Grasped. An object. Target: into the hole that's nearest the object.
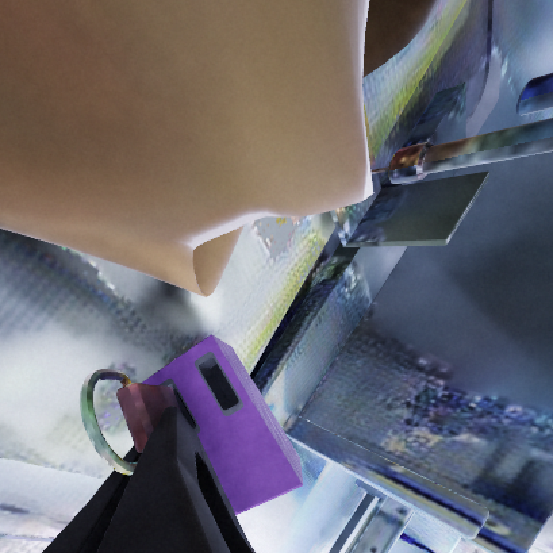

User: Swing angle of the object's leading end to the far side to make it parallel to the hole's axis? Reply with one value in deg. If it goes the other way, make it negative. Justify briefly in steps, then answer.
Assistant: Leading end at [174, 411]
30 mm back along its center line: [131, 418]
If it were straight, that would be at [125, 422]
The difference has a component of 7.0 px to the near side
At about 3.82 px/mm, that's 7.0 / 3.82 = 1.8 mm
Its rear end leans asin(1.8 / 30) = 3° that way, so its leading end points to the far side
=> -3
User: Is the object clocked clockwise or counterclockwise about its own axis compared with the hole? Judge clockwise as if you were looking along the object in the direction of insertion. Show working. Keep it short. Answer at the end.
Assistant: Across its leading end, its midline runs from [165, 388] to [183, 434]
Matched to the hole, that would run from [162, 389] to [186, 432]
So it's rolled about 8° clockwise
=> clockwise
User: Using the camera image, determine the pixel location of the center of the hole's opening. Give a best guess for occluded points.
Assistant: [177, 409]
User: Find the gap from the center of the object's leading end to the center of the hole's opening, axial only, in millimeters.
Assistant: 2.7
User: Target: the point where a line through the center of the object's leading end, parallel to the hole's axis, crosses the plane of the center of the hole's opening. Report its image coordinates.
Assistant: [177, 410]
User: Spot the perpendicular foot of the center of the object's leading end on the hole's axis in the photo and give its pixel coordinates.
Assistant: [174, 409]
